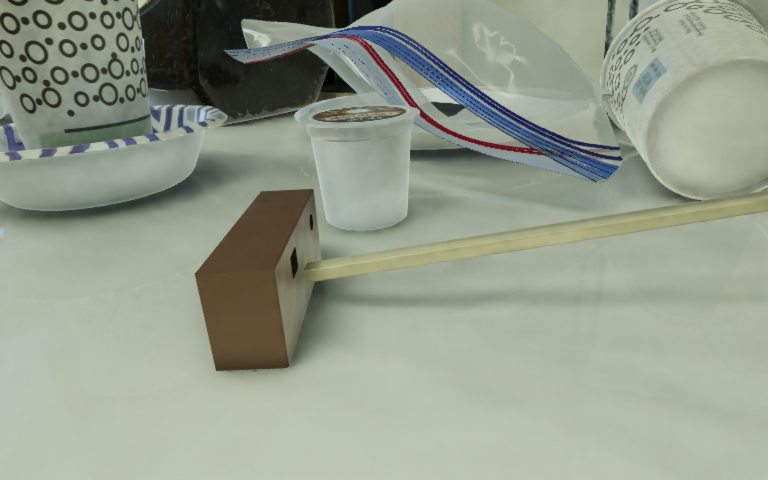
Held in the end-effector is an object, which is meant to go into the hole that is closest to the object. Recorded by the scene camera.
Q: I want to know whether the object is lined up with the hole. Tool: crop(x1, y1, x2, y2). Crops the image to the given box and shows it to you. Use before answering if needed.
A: crop(280, 220, 390, 330)
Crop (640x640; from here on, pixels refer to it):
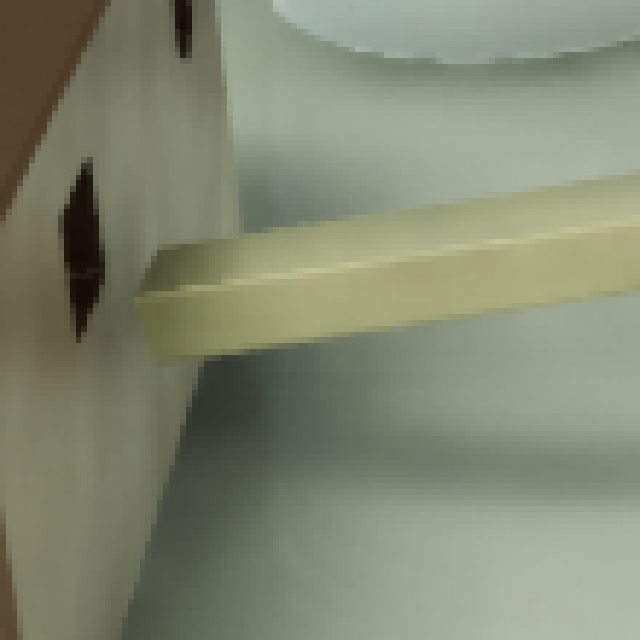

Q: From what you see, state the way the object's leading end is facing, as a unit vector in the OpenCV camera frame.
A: [-0.97, 0.16, 0.20]

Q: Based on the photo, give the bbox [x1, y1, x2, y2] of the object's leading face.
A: [132, 245, 183, 368]

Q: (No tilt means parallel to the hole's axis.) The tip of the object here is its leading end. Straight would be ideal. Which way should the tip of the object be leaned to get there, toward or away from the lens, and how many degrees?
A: Toward the lens, 10°

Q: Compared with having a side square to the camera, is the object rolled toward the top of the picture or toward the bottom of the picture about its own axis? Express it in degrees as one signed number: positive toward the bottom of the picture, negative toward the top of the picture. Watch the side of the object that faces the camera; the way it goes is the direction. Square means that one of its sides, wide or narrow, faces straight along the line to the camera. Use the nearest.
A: 26

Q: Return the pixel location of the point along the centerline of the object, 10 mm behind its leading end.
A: [343, 277]

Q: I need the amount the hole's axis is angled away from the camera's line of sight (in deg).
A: 78

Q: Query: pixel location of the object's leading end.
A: [158, 306]

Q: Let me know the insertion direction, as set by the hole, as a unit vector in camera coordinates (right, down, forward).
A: [-1.00, 0.05, 0.03]

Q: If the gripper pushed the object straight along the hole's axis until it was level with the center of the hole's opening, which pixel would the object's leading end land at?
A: [124, 307]

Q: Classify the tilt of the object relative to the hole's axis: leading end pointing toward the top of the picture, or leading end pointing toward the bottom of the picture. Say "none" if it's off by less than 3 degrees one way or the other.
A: down

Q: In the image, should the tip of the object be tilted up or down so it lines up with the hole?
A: up

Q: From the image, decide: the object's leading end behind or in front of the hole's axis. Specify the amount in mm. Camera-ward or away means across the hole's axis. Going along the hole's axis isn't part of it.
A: 9.4 mm behind

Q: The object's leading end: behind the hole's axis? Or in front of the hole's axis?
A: behind

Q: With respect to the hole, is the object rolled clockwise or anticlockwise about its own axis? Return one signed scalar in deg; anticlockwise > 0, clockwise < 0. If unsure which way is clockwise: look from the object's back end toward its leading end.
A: 2

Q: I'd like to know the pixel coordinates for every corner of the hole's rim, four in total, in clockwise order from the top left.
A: [89, 151], [105, 274], [77, 348], [59, 219]

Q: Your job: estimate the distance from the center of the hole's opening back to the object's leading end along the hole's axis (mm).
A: 1.8
